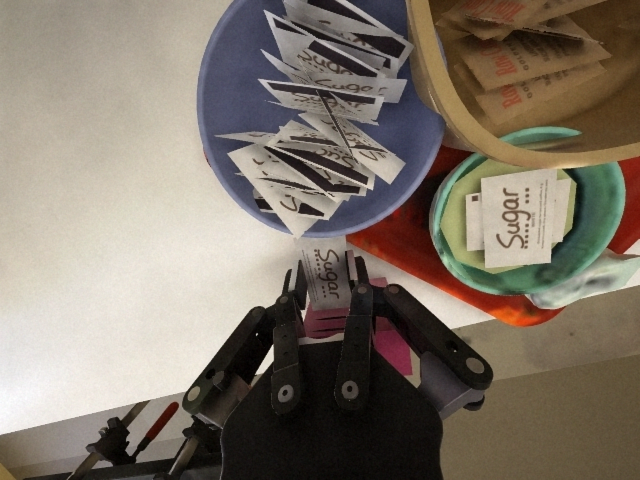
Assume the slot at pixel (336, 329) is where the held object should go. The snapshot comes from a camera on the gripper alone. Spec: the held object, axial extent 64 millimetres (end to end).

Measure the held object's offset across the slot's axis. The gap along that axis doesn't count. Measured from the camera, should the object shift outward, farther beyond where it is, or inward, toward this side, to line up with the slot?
Inward

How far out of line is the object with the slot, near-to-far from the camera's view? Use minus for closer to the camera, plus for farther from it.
+23 mm

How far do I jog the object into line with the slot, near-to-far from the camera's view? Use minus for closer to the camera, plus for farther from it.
-23 mm

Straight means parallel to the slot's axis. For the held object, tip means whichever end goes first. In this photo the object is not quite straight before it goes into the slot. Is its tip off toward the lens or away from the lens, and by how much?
Toward the lens, 7°

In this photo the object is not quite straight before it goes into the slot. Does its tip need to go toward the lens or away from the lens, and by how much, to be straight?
Away from the lens, 7°

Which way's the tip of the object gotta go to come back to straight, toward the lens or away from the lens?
Away
